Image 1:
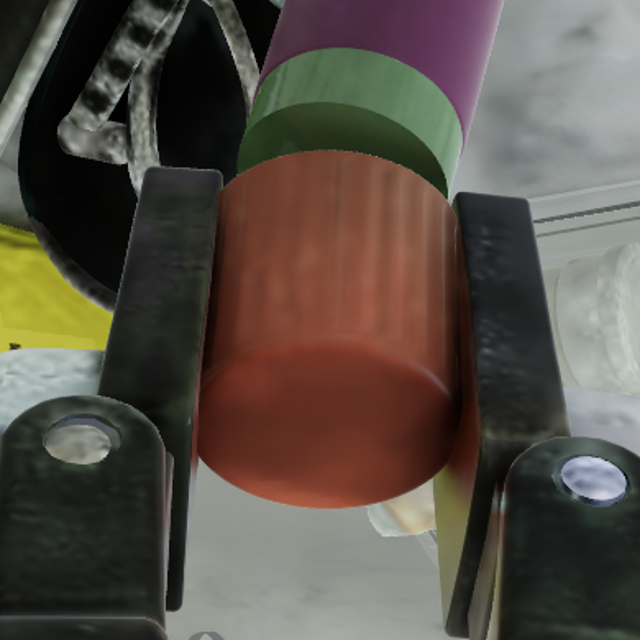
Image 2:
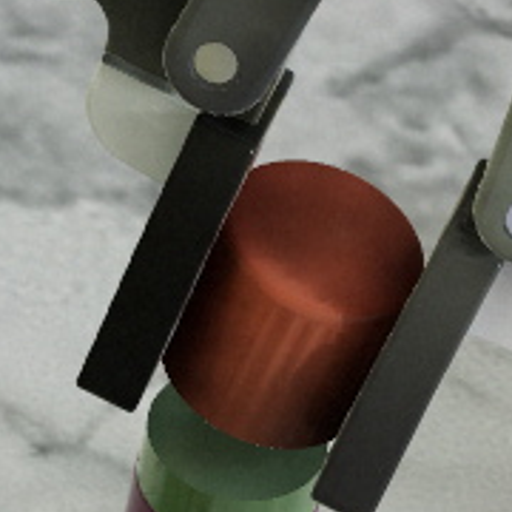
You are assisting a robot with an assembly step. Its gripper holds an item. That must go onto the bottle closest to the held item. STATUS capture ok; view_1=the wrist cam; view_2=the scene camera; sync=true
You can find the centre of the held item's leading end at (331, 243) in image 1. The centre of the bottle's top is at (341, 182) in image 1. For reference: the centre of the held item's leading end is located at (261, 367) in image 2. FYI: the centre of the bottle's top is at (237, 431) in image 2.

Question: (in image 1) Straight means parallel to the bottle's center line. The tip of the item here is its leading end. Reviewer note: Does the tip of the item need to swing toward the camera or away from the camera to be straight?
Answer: The tip needs to swing 3° toward the camera.

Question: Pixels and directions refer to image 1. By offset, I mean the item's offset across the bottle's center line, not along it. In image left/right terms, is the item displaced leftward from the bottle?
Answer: No

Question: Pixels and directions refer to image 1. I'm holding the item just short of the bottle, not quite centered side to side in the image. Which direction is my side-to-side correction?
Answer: Leftward.

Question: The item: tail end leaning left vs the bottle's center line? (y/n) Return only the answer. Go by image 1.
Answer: no

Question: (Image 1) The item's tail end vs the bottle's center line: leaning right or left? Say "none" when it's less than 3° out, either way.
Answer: right

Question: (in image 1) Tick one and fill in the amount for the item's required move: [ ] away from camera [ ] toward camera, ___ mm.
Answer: Away from camera, 1.8 mm

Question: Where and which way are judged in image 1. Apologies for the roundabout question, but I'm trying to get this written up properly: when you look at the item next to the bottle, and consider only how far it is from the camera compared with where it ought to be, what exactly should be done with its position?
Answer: Move it farther from the camera
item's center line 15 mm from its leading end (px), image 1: (325, 370)
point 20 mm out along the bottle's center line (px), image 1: (294, 342)
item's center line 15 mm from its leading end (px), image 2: (304, 278)
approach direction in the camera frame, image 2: [-0.13, 0.71, 0.70]
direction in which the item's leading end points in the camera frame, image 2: [-0.30, 0.66, 0.69]
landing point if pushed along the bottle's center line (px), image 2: (250, 424)
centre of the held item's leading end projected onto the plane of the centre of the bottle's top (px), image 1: (352, 172)

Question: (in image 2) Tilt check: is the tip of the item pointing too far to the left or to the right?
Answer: left
